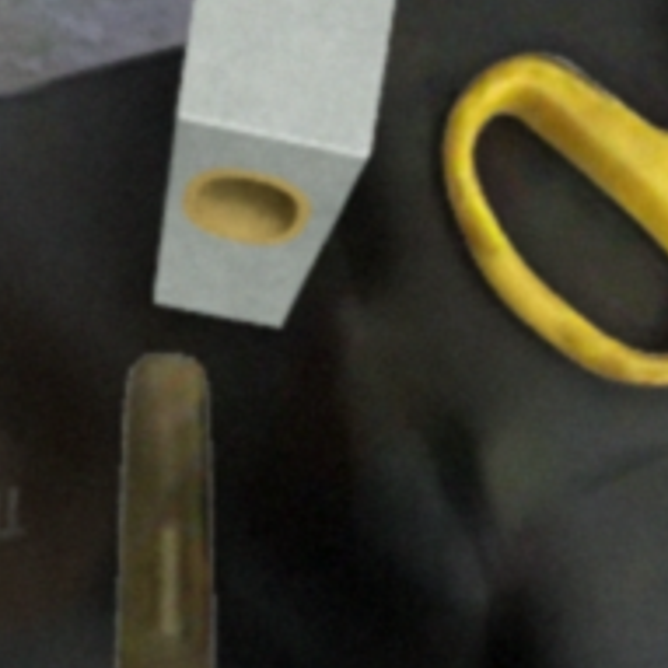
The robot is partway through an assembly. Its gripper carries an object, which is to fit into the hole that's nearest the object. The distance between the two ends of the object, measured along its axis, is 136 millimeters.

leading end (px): (166,367)
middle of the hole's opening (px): (246,209)
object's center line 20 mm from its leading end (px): (165,494)
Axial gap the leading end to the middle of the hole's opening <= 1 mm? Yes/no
no
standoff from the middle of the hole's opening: 30.7 mm
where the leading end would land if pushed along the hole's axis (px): (198,160)
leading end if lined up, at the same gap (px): (216,399)
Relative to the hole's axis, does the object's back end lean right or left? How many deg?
8 deg right
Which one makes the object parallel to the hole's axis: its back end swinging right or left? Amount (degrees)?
8 deg left
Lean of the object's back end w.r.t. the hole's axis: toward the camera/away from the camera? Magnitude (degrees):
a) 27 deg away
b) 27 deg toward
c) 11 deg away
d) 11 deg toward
d
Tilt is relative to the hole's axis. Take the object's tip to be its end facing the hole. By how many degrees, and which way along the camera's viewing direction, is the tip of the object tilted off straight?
11° away from the camera
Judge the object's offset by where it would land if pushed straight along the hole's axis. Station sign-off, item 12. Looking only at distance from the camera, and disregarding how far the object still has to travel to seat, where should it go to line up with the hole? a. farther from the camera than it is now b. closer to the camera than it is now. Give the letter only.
a
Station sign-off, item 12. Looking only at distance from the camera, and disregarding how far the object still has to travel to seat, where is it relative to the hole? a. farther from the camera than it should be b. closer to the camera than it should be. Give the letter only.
b
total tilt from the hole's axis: 13 deg
